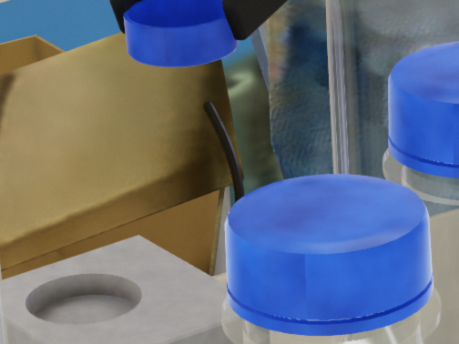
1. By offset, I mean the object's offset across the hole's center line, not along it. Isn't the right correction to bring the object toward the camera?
No
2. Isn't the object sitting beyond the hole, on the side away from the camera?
No
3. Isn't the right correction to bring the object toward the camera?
No
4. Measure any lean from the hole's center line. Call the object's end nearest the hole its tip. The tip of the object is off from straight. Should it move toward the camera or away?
away
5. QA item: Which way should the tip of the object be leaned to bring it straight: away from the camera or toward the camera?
The tip should be leaned 1.8° away from the camera.
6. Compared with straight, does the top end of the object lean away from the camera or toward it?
away
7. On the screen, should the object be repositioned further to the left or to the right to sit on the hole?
It should be repositioned further to the left.
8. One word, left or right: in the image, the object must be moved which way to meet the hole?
left
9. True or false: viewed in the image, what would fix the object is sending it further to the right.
False
